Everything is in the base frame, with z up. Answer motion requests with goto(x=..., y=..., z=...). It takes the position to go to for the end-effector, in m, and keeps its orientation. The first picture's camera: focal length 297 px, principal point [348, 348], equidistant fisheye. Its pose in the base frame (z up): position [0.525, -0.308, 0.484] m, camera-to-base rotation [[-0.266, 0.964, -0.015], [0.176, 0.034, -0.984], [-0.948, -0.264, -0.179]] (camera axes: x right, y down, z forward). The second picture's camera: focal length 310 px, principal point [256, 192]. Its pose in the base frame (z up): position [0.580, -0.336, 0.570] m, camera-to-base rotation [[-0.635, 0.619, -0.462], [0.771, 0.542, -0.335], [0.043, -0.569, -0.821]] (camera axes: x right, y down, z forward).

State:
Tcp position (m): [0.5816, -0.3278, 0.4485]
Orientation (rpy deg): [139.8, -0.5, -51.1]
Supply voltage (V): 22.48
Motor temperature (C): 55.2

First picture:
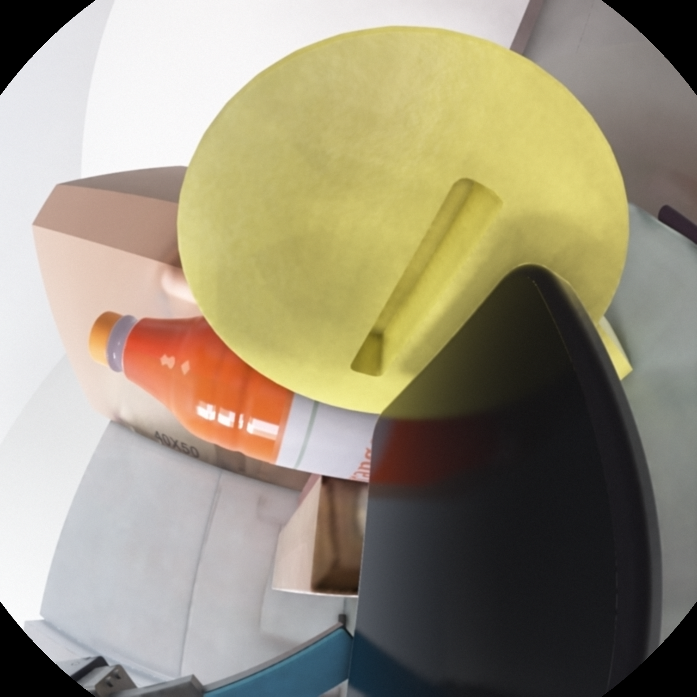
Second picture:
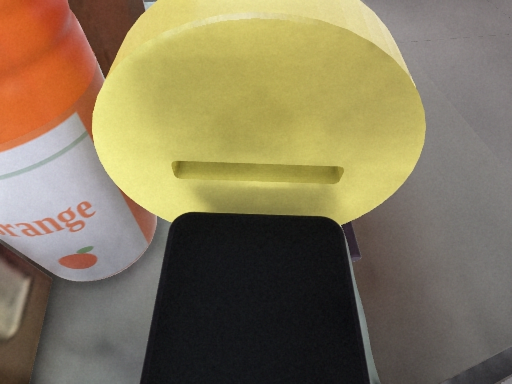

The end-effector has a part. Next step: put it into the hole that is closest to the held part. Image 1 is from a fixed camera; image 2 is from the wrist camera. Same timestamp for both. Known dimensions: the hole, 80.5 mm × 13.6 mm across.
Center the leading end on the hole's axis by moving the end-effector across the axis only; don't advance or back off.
goto(x=0.5817, y=-0.3280, z=0.4572)
